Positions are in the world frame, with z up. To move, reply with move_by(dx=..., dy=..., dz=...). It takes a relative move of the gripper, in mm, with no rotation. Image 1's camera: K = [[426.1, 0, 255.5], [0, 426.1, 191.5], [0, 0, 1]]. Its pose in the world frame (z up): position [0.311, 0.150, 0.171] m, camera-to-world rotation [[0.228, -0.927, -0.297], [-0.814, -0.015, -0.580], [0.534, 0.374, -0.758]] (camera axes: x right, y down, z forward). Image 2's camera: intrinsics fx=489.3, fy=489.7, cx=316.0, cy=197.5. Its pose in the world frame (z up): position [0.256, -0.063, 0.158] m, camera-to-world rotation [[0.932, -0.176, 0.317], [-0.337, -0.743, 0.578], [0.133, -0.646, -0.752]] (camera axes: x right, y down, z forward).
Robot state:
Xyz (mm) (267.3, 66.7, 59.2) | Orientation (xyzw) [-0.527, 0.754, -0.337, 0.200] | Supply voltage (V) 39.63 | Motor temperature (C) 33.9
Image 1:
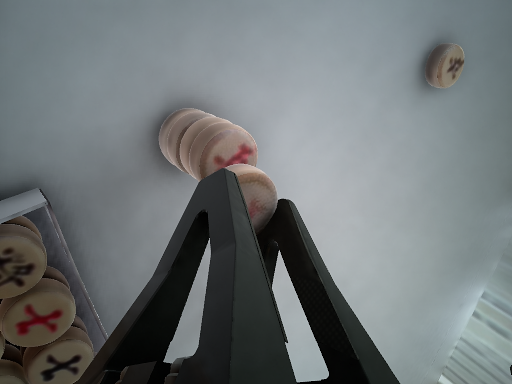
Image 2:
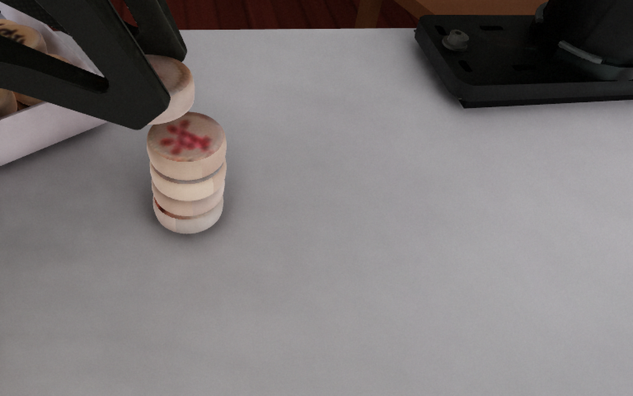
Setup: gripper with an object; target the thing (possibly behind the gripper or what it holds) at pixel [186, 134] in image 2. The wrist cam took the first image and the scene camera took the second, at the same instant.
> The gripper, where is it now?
(267.3, 66.7, 59.2)

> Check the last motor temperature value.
33.9 C

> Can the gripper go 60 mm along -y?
move_by(dx=0.0, dy=-60.0, dz=0.0)
